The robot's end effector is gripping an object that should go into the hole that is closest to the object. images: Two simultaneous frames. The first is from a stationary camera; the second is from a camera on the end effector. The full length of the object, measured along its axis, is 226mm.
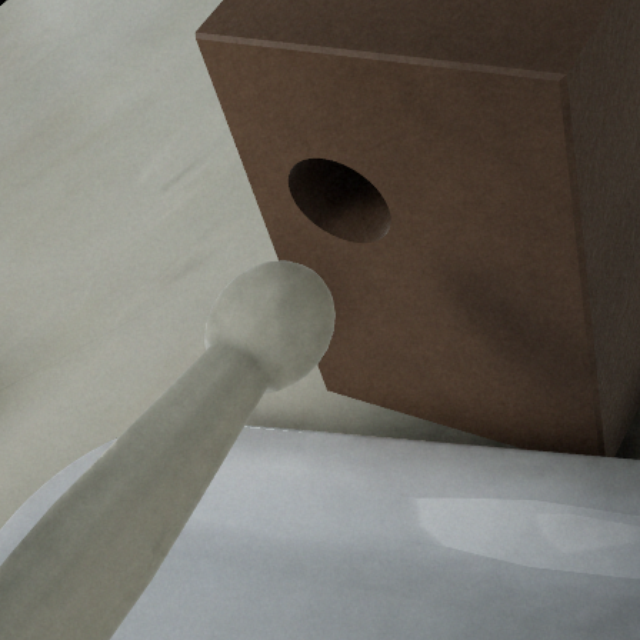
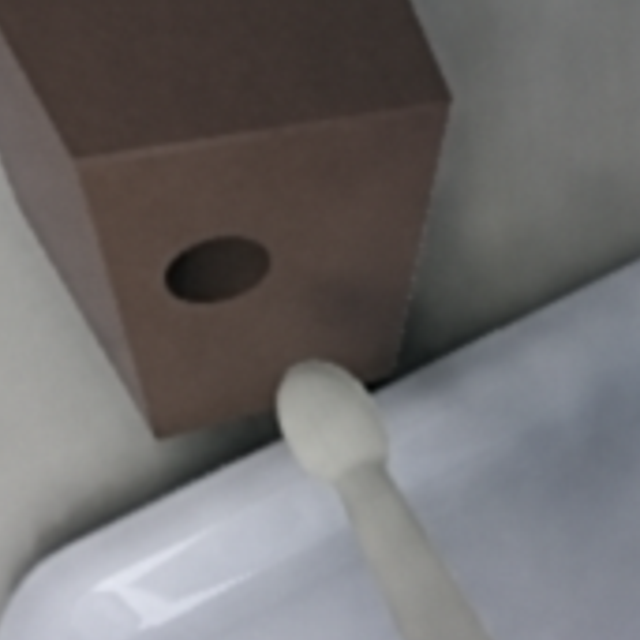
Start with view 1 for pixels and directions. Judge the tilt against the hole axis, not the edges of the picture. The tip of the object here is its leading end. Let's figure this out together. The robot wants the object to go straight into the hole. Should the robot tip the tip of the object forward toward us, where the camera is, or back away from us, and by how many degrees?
Forward toward us, 2.2 degrees.

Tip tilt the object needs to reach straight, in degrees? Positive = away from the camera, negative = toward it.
-2.2°

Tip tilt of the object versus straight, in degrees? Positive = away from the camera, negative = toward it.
+2.2°

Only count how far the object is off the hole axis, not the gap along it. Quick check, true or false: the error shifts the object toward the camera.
True

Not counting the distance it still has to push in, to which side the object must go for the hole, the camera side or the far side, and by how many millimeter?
To the far side, 3.6 mm.

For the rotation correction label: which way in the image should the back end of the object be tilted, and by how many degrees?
Right, 2.4°

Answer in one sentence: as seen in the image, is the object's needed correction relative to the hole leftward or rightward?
Its needed correction is leftward.

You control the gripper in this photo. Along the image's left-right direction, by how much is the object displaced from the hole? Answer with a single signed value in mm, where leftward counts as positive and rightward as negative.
-2.5 mm
